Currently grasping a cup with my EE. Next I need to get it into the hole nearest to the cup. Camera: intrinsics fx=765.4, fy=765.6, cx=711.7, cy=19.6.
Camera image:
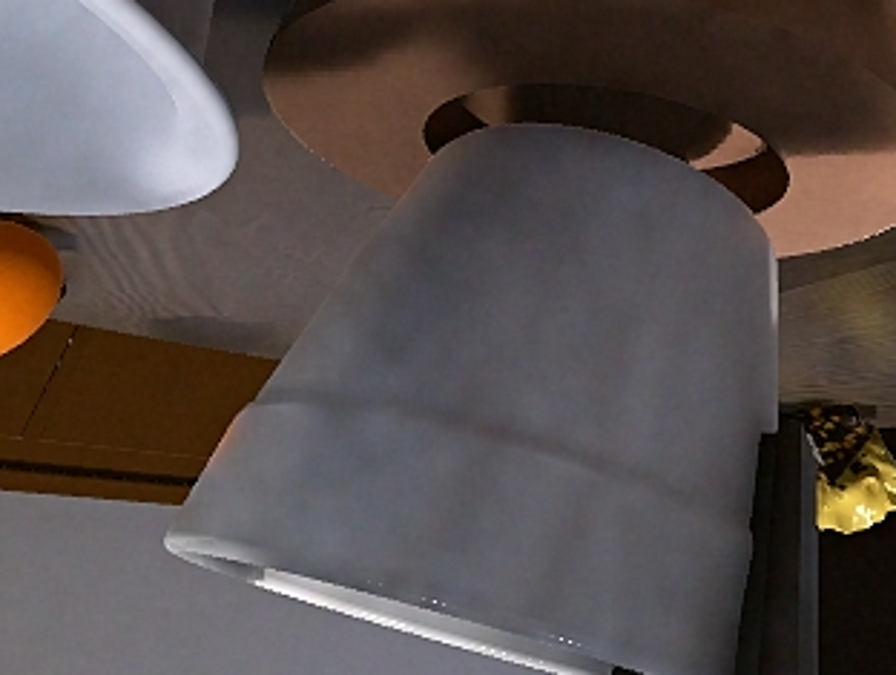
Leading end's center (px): [602, 224]
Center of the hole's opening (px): [608, 169]
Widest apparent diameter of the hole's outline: 369 px
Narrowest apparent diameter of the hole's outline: 135 px
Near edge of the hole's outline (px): [621, 89]
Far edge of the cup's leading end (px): [587, 292]
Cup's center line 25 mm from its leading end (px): [561, 349]
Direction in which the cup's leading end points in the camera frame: [0.20, -0.71, 0.68]
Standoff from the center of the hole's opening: 13.3 mm
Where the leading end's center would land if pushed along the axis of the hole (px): [613, 162]
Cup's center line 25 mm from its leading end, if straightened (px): [579, 359]
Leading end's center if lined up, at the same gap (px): [597, 230]
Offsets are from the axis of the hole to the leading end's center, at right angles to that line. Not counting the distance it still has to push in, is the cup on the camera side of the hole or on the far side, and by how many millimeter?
On the camera side, 4.4 mm.
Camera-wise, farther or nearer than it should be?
Nearer
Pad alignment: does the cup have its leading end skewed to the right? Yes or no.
Yes
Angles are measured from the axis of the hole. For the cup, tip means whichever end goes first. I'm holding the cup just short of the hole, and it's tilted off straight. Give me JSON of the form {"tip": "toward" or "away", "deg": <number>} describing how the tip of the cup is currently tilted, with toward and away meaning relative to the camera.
{"tip": "away", "deg": 10}
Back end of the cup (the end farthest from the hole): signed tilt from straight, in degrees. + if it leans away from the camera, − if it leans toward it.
-10°
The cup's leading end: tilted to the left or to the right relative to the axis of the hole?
Right
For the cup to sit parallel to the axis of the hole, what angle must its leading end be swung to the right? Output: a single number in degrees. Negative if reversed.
-8
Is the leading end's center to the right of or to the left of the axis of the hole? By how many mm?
Right, 0.7 mm
